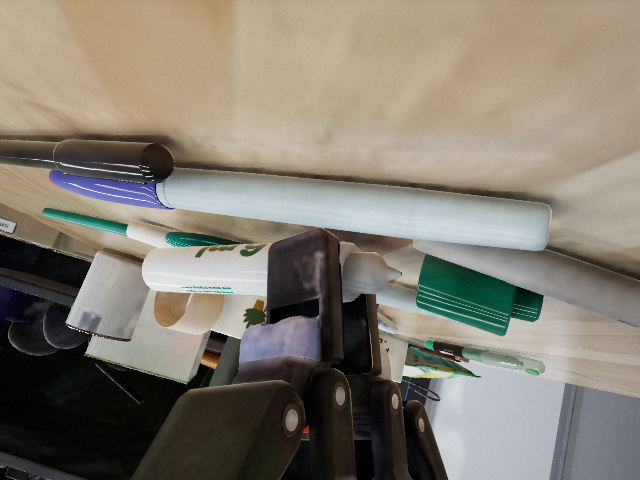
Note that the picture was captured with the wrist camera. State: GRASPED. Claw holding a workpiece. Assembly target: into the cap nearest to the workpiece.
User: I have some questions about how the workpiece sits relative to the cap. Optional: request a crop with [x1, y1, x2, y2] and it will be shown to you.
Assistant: [320, 200, 480, 360]
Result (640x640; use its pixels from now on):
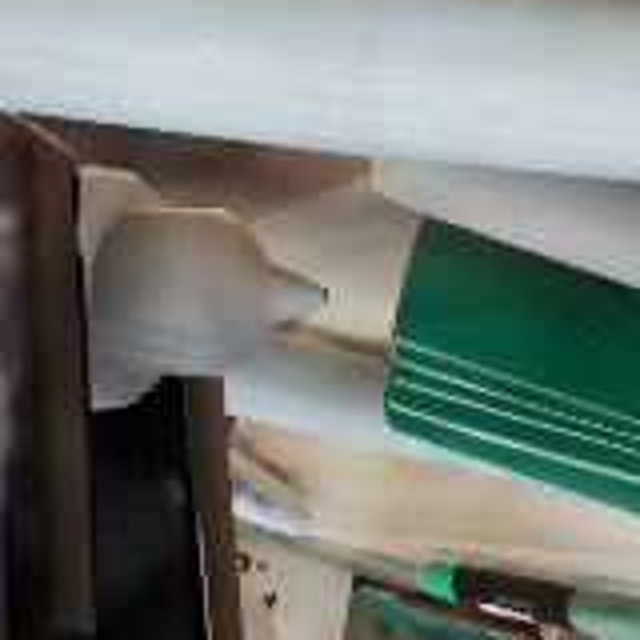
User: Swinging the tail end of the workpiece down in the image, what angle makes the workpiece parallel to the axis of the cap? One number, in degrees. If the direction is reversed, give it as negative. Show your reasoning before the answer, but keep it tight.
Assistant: Leading end at (325, 295)
10 mm back along its center line: (195, 293)
If it were straight, that would be at (186, 265)
The difference has a component of 25.4 px down in the image
At about 14.17 px/mm, that's 25.4 / 14.17 = 1.8 mm
Its tail end leans asin(1.8 / 10) = 10° that way, so its leading end points up in the image
Answer: -10
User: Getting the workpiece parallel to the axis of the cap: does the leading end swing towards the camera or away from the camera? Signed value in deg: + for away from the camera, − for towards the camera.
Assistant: 14
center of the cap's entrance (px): (413, 313)
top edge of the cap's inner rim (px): (435, 209)
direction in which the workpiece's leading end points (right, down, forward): [0.82, -0.03, -0.57]
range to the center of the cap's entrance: 11.9 cm
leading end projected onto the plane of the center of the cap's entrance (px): (414, 314)
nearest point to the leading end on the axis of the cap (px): (325, 294)
